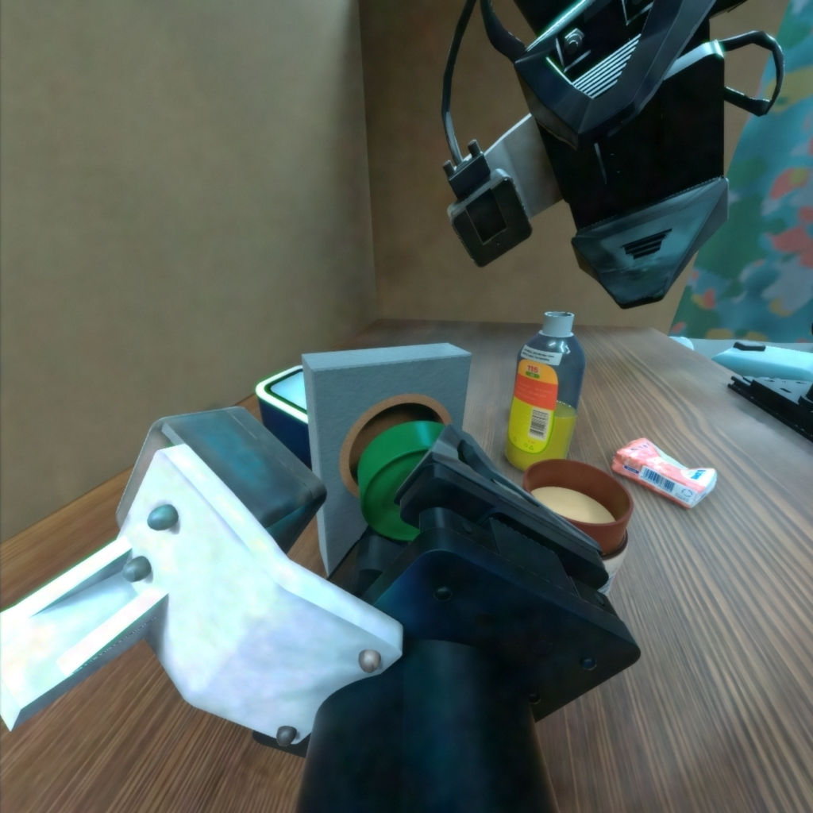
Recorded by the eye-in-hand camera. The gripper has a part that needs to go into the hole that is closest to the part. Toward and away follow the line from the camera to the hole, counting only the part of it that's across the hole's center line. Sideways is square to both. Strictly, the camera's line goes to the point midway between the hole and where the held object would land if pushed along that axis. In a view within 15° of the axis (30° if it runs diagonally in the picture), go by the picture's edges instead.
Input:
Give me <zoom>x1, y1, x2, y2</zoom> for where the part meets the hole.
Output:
<zoom>330, 370, 530, 570</zoom>
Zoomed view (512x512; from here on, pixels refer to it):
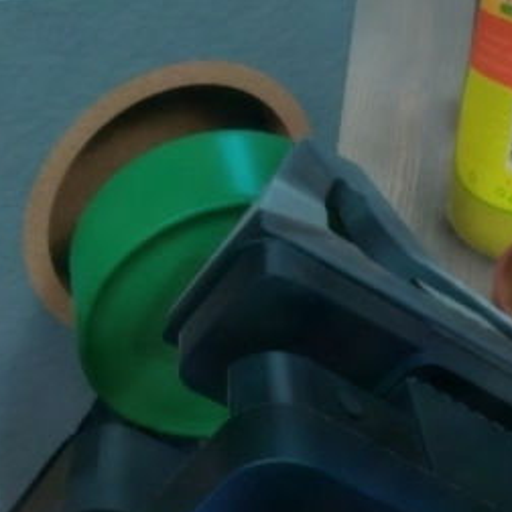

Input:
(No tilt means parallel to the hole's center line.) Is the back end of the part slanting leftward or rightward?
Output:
It slants leftward.
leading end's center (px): (216, 253)
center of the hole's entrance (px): (180, 209)
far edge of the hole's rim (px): (241, 282)
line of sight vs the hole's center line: 40.9 degrees
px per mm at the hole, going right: 4.0
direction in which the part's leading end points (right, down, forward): [-0.17, -0.48, 0.86]
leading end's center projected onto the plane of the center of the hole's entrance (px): (180, 210)
